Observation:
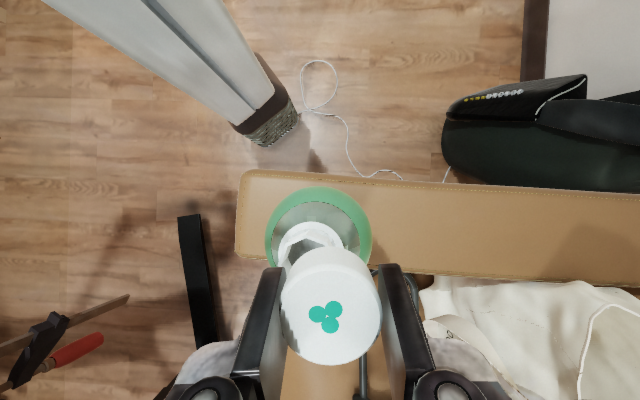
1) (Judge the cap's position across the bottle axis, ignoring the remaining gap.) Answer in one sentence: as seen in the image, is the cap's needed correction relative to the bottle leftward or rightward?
Its needed correction is leftward.
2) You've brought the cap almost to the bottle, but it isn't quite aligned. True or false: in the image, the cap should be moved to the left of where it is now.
True
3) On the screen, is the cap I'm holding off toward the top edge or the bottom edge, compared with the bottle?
bottom
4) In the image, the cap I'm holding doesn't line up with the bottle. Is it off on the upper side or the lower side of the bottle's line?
lower
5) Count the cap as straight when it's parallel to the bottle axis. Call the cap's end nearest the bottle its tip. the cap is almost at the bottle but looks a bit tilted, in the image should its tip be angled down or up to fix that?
its tip should be angled down.
